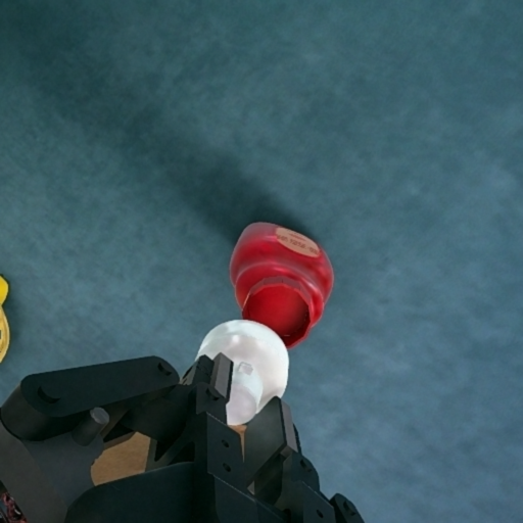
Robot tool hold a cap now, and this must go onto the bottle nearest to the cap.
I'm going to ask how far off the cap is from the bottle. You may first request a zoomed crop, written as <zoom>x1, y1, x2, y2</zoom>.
<zoom>120, 220, 370, 470</zoom>
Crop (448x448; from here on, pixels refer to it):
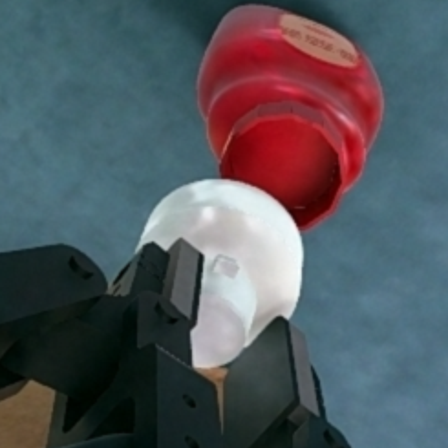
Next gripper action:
Tilt the cap's back end 7.6° toward the camera, pivoting on its leading end. Move the cap 13 mm right and 15 mm toward the camera. Then push it straight on.
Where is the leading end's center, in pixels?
(222, 249)
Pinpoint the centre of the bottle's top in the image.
(283, 174)
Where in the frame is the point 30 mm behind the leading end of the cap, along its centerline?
(205, 321)
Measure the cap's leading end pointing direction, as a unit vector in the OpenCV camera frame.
[0.10, -0.36, 0.93]
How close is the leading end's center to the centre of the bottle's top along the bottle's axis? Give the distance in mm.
21 mm
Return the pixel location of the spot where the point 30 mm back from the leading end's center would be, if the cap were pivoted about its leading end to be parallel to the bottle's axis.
(210, 306)
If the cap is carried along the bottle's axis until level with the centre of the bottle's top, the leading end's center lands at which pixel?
(229, 216)
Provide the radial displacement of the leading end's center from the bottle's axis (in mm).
20 mm
